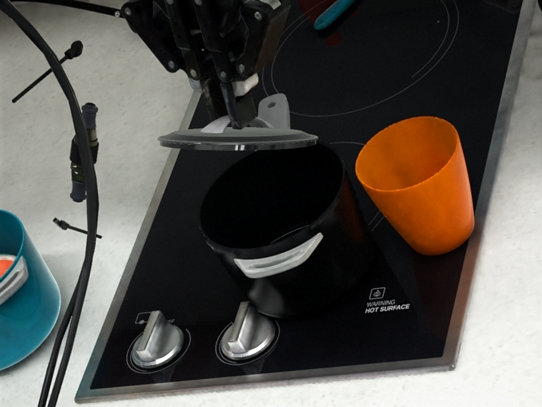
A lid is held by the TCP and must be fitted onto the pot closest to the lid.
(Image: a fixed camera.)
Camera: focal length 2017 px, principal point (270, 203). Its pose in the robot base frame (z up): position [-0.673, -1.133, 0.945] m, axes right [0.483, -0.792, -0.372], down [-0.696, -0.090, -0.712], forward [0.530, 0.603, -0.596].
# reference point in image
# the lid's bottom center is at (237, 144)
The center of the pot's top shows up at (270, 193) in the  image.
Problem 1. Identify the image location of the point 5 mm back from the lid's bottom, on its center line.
(237, 137)

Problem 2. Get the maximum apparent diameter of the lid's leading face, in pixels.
156 px

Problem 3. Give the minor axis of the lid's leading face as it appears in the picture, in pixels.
12 px

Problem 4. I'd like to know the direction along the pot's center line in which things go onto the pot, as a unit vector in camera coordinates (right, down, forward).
[0.37, 0.71, 0.60]

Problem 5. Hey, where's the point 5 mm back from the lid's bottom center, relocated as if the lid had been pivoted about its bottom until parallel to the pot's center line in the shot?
(235, 138)

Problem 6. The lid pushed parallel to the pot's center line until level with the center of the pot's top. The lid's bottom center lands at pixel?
(266, 199)

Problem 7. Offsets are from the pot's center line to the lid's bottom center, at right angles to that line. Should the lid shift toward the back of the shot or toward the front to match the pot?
Toward the back

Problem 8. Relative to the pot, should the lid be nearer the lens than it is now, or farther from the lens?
Farther

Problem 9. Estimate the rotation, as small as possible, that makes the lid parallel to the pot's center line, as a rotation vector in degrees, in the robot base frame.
[2, -39, 0]

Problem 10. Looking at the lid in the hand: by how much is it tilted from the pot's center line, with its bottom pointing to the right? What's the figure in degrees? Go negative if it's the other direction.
-27

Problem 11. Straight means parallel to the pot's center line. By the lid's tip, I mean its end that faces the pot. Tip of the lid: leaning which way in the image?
Left

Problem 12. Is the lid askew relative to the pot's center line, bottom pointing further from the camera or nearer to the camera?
Nearer

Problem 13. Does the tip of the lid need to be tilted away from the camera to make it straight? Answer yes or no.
yes

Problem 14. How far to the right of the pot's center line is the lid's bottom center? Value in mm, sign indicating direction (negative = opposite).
-4.7

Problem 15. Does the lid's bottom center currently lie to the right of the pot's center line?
No

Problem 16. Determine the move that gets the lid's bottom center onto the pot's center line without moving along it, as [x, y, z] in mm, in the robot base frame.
[6.1, -0.1, 0.0]

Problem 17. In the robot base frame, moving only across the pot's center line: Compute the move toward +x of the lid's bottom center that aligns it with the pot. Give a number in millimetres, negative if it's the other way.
6.1
